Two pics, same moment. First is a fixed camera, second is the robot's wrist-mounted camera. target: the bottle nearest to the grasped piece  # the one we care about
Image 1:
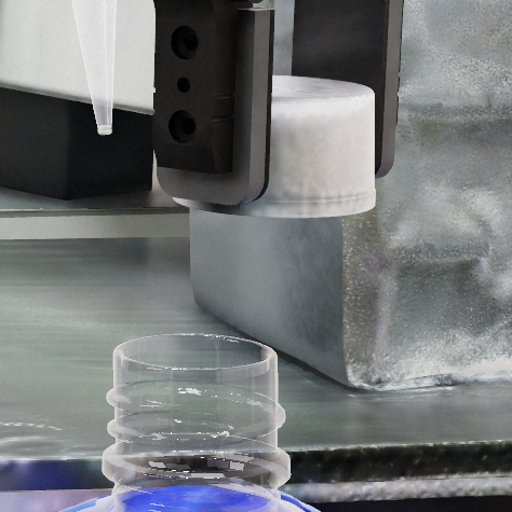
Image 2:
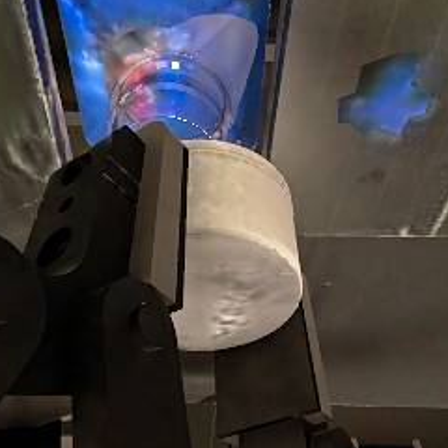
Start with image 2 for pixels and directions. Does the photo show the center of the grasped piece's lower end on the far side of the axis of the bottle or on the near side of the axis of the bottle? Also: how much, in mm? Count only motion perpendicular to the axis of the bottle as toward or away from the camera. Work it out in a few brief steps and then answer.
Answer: Image 2: leading end at [199, 213], bottle at [166, 164]
Image 1: leading end at [273, 201], bottle at [196, 350]
Let g be the gap along the axis, d the offset away from image 2's camera, and s the offset to the right in image 2
s ≈ 8.5 mm
In image 2 it looks 10.2 mm out along the axis: 0.63 g + 0.78 d - 0.04 s = 10.2
In image 1 it looks 30.4 mm out along the axis: 0.98 g - 0.06 d - 0.2 s = 30.4
Solving: g = 32.0 mm, d = -12.3 mm
=> 12.3 mm to the near side

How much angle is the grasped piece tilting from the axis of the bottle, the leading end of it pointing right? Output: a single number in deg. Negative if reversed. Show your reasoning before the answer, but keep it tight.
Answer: Leading end at [199, 213]
20 mm back along its center line: [200, 287]
If it were straight, that would be at [200, 286]
The difference has a component of 0.2 px right
At about 5.17 px/mm, that's 0.2 / 5.17 = 0.0 mm
Its rear end leans asin(0.0 / 20) = 0° that way
=> 0
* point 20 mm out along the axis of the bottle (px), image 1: [199, 254]
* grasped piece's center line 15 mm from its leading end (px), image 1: [276, 127]
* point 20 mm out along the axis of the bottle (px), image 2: [163, 214]
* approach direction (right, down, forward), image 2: [-0.03, -0.72, 0.69]
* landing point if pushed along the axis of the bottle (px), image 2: [198, 129]
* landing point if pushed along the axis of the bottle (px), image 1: [267, 357]
